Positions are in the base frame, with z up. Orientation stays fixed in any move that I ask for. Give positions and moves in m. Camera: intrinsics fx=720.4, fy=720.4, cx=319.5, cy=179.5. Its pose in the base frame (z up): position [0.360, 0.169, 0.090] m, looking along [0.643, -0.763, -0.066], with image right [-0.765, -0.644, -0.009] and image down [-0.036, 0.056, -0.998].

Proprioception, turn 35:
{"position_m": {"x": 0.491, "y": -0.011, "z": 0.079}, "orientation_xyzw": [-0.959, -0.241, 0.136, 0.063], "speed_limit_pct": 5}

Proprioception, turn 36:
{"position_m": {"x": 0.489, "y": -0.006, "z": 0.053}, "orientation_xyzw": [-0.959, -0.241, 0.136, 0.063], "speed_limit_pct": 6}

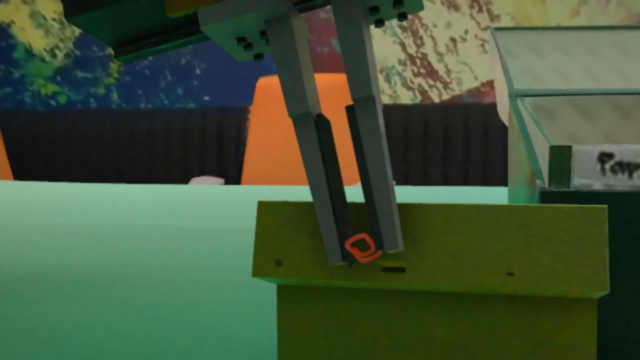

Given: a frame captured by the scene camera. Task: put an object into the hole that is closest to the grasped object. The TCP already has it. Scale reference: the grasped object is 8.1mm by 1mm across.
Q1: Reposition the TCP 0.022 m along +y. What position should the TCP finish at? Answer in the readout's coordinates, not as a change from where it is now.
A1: {"x": 0.489, "y": 0.016, "z": 0.053}
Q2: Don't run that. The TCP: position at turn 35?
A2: {"x": 0.491, "y": -0.011, "z": 0.079}
